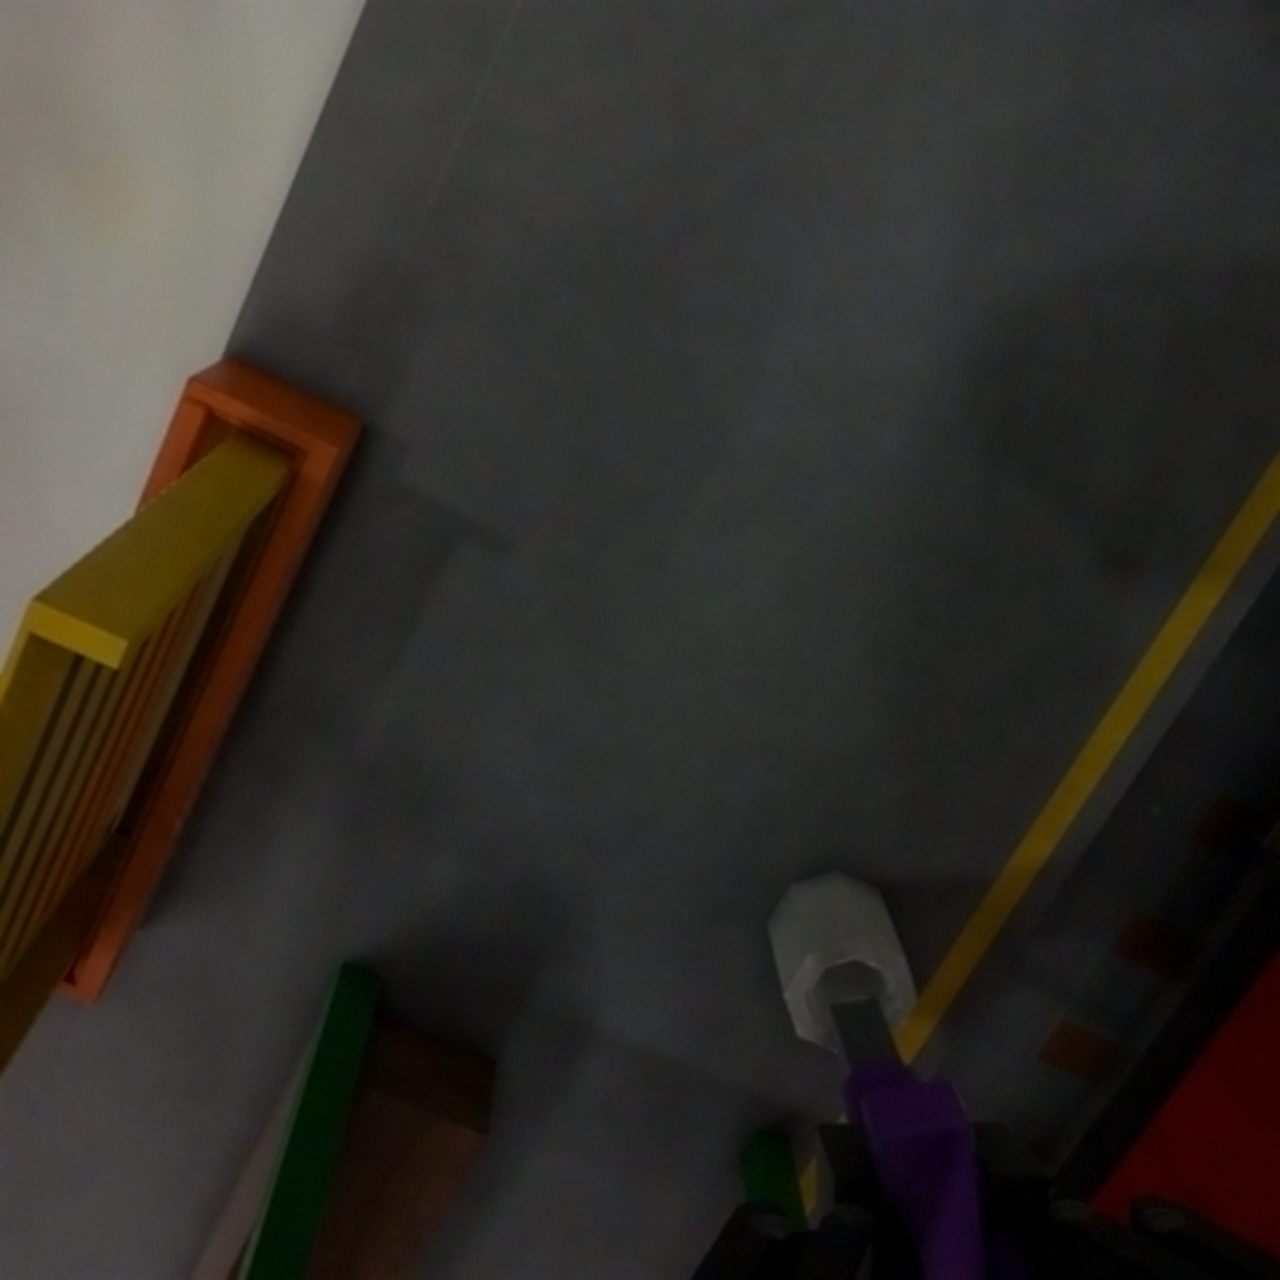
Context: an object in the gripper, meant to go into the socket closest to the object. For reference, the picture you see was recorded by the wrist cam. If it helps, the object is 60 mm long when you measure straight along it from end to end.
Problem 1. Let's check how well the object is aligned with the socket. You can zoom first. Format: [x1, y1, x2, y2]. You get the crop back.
[720, 840, 1070, 1190]
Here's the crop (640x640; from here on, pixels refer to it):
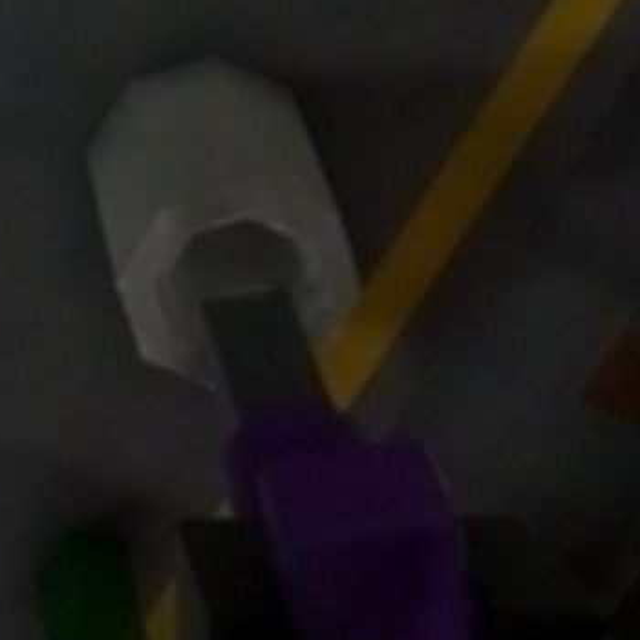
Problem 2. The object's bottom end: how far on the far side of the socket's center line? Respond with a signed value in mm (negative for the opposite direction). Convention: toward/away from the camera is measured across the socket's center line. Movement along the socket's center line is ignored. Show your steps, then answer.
Leading end at (242, 317), socket at (240, 289)
Gap along the axis ≈ 10.8 mm
Pushed straight in, it lands at (222, 250)
Its miss has a component of 42.1 px nearer to the camera
Scale that way ≈ 8.95 px/mm
Offset = 42.1 / 8.95 = 4.7 mm
=> -4.7
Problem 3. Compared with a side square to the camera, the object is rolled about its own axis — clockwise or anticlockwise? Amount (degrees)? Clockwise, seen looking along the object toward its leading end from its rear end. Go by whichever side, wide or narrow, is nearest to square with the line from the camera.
11° clockwise
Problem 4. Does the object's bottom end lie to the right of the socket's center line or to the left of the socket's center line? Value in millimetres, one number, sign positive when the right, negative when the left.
-0.6
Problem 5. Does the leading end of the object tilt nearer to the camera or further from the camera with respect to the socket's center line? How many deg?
6° further
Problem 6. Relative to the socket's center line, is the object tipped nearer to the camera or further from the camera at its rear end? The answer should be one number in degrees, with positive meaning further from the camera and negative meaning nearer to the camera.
-6
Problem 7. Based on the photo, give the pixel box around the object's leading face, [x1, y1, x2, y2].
[200, 277, 284, 356]
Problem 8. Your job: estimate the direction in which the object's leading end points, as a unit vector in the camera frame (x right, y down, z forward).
[-0.03, -0.23, 0.97]
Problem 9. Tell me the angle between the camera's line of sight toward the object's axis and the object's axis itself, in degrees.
30
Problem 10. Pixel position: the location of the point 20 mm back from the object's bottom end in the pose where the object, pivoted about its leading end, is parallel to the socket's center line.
(285, 458)
